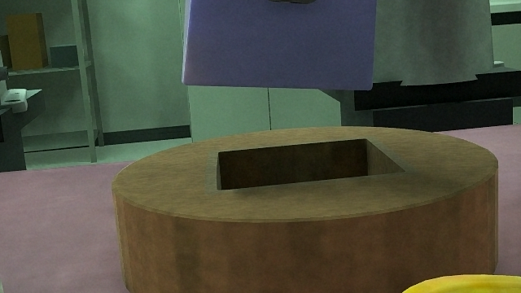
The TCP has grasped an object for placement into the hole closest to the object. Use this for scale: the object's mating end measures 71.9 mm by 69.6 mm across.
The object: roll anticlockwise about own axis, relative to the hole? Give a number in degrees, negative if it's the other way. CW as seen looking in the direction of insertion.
4

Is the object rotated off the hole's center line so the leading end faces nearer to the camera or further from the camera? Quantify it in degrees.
Nearer, 6°

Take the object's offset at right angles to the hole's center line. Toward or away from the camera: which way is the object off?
Toward the camera

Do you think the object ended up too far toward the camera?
Yes

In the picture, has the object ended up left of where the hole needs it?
Yes

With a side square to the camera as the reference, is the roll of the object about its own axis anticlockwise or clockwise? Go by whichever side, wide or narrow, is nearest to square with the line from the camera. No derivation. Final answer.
Anticlockwise

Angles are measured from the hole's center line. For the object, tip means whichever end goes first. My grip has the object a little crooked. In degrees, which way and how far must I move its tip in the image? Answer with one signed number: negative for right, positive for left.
-6°

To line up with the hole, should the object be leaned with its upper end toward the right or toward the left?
Its upper end should be leaned toward the left.
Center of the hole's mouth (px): x=300, y=161
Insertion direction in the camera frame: [0.07, 0.98, 0.21]
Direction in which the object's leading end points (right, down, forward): [-0.03, 0.99, 0.10]

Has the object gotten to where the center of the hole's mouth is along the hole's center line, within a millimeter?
No
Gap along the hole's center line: 34 mm
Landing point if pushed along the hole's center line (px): x=272, y=164
